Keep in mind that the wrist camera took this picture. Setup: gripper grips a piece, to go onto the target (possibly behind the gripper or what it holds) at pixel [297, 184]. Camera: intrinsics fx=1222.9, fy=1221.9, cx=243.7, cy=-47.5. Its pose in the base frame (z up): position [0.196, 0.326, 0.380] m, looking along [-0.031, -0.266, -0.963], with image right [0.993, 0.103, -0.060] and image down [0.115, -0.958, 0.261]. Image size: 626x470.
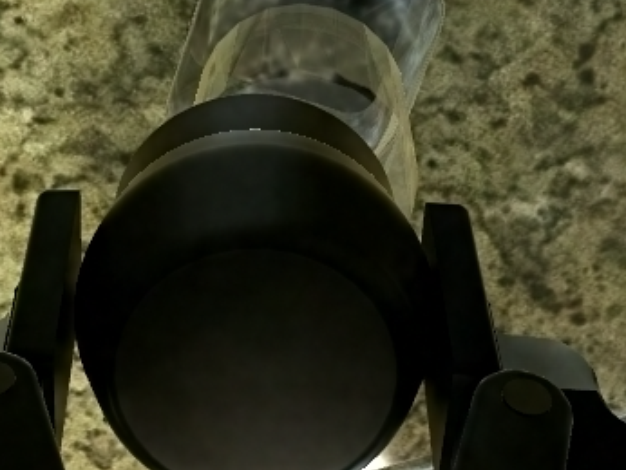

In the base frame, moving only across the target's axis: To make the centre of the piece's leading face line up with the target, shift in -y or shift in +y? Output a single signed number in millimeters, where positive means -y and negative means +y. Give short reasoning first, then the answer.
Move right ≈ 7.1 mm, along [1.00, 0.04, 0.00]
Move away from the camera ≈ 1.8 mm, along [0.04, -1.00, 0.00]
y: 7.1 × 0.04 + 1.8 × -1.0 = -1.5 mm
Final answer: 1.5

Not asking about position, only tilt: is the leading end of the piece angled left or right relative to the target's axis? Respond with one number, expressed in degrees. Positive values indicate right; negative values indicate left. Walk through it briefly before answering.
Leading end at (254, 224)
30 mm back along its center line: (255, 324)
If it were straight, that would be at (243, 322)
The difference has a component of 11.6 px right
At about 6.9 px/mm, that's 11.6 / 6.9 = 1.7 mm
Its back end leans asin(1.7 / 30) = 3° that way, so its leading end points left
Final answer: -3

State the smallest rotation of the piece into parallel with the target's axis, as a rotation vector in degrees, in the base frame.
[0, -3, 0]

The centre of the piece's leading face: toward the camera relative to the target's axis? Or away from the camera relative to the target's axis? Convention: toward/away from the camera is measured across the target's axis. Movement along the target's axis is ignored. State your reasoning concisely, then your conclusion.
Leading end at (254, 224), target at (297, 184)
Gap along the axis ≈ 20.4 mm
Pushed straight on, it lands at (260, 172)
Its miss has a component of 9.1 px toward the camera
Scale that way ≈ 4.96 px/mm
Offset = 9.1 / 4.96 = 1.8 mm
Final answer: Toward

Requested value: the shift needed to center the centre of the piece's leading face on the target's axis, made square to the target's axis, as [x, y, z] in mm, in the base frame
[7.2, -1.5, 0.0]

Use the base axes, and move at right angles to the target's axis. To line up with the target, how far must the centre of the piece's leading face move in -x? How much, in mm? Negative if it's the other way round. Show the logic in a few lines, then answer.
Move right ≈ 7.1 mm, along [1.00, 0.04, 0.00]
Move away from the camera ≈ 1.8 mm, along [0.04, -1.00, 0.00]
x: 7.1 × 1.0 + 1.8 × 0.04 = 7.2 mm
Final answer: -7.2

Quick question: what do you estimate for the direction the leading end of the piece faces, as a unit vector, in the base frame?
[-0.06, 0.00, -1.00]

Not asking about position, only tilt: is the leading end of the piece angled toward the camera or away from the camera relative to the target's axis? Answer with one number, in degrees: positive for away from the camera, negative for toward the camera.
0

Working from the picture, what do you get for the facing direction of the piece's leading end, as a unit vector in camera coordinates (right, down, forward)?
[0.00, -0.27, 0.96]
